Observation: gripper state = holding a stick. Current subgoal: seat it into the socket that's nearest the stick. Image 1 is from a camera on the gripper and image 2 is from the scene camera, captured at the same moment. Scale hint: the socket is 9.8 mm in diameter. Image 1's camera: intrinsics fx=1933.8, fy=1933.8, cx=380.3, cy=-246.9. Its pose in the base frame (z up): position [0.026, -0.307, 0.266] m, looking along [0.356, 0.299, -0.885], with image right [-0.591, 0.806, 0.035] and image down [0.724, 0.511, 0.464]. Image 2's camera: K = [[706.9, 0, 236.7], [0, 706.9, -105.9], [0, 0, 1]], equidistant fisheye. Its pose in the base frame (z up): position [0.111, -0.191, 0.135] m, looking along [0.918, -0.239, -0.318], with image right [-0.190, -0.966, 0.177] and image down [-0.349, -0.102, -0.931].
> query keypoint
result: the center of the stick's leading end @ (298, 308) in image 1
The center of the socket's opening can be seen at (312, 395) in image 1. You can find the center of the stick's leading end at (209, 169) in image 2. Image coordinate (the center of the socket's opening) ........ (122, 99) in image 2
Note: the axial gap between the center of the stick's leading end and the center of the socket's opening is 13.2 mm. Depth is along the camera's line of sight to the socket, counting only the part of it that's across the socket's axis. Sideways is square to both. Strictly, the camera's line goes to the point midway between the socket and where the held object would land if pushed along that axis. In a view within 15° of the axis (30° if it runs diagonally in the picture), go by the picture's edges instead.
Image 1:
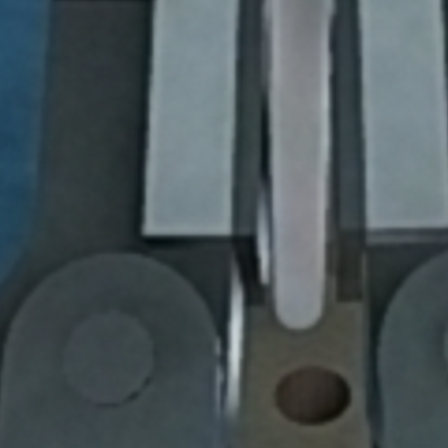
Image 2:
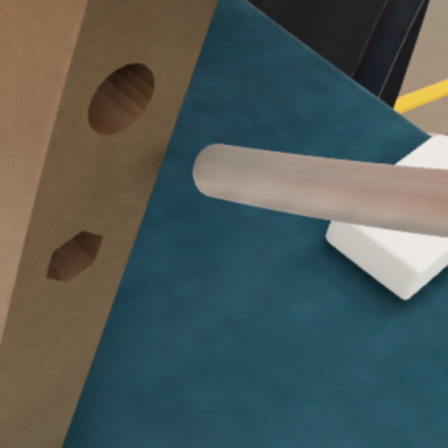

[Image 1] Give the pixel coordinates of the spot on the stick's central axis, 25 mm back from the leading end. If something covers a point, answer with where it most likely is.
(298, 239)
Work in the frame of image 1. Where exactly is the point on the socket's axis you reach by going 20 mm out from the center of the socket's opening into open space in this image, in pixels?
(312, 275)
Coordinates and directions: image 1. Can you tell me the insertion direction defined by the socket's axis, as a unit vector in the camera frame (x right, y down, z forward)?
[-0.01, 0.89, 0.46]
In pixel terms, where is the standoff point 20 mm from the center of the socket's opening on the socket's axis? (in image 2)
(248, 199)
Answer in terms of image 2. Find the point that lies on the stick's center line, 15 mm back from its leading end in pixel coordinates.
(319, 187)
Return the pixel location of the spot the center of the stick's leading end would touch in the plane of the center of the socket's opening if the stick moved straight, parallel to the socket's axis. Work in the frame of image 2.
(131, 106)
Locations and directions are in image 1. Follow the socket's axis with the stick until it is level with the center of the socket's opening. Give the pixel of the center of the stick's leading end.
(299, 386)
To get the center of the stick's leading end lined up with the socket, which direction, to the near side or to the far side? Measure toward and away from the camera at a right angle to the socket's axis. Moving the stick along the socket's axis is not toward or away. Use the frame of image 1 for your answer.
near side
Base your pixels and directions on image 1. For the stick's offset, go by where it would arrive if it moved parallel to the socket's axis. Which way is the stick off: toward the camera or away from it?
Away from the camera, 1.7 mm.
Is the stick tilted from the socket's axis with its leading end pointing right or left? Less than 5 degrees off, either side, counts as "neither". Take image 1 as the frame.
neither
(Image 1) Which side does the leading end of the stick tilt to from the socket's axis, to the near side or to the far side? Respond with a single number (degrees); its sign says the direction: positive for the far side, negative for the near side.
29
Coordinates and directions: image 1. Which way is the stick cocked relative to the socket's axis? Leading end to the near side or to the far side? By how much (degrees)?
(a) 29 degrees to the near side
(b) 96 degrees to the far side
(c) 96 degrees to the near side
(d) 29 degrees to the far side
d
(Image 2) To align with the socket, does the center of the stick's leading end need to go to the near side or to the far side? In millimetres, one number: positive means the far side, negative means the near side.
-2.4
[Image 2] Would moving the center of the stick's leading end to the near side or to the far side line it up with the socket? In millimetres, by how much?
near side, 2.4 mm
